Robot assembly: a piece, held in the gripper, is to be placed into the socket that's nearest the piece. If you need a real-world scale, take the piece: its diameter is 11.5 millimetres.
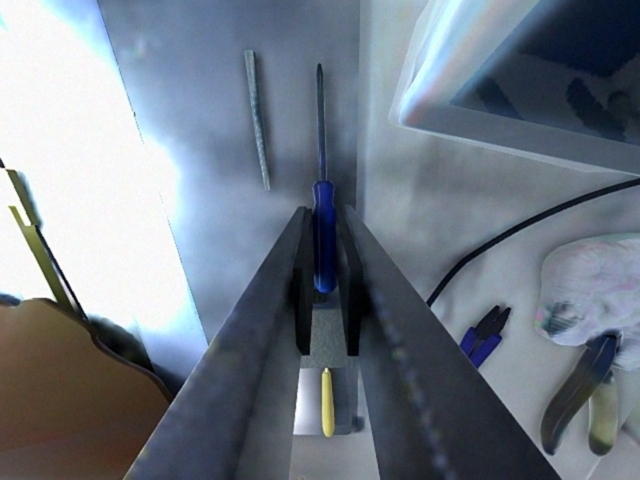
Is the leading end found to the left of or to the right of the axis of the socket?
Right

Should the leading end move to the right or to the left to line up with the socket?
Left

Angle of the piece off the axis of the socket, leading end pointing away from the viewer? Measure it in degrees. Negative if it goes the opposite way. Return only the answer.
-10
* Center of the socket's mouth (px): x=318, y=295
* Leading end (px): x=326, y=289
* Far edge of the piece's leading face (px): x=326, y=285
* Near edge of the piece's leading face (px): x=327, y=293
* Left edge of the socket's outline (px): x=305, y=296
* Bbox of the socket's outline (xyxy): [305, 288, 331, 303]
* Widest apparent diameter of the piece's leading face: 20 px
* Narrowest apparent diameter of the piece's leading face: 8 px
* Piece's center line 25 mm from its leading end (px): x=325, y=237
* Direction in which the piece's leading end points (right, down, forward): [0.04, 0.99, 0.16]
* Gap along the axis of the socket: 3.5 mm
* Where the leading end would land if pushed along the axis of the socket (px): x=327, y=295
